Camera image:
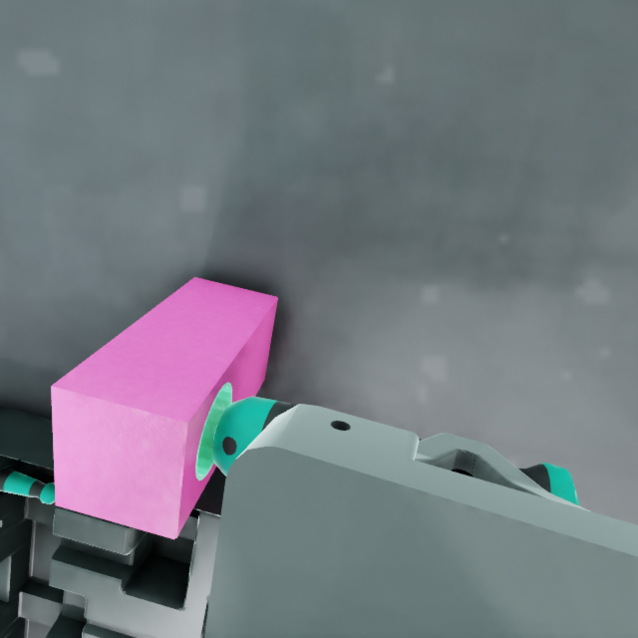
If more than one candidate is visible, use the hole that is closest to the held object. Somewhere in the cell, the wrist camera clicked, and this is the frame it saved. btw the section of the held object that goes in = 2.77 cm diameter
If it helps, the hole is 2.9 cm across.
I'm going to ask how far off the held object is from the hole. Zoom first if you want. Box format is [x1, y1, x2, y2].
[130, 340, 320, 530]
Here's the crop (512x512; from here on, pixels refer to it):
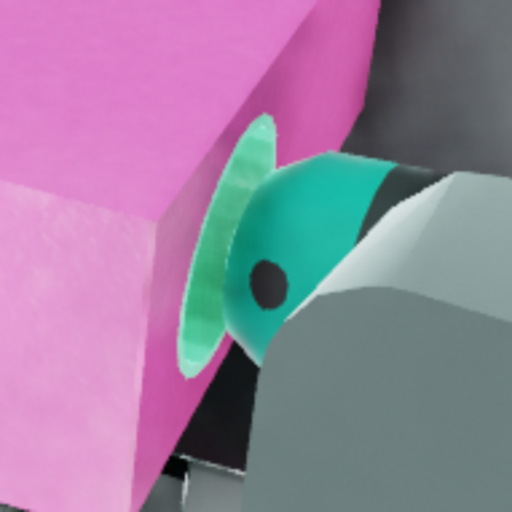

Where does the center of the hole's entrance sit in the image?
(230, 243)

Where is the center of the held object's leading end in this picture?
(242, 247)

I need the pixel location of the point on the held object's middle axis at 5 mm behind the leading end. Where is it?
(281, 257)

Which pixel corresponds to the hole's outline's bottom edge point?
(193, 366)

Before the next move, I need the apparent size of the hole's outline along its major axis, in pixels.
248 px

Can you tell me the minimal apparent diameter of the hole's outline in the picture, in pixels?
54 px

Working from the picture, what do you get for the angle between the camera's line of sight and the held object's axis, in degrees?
72°

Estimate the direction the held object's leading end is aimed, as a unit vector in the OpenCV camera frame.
[-0.97, -0.19, 0.18]

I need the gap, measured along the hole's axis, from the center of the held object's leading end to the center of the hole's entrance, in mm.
2.1 mm

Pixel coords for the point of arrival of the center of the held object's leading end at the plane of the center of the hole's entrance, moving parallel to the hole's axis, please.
(226, 243)

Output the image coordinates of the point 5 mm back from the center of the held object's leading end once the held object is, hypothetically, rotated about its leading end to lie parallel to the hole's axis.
(282, 258)

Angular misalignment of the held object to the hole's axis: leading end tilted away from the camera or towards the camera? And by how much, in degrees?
Away, 6°

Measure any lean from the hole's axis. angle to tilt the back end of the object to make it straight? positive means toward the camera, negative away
-6°
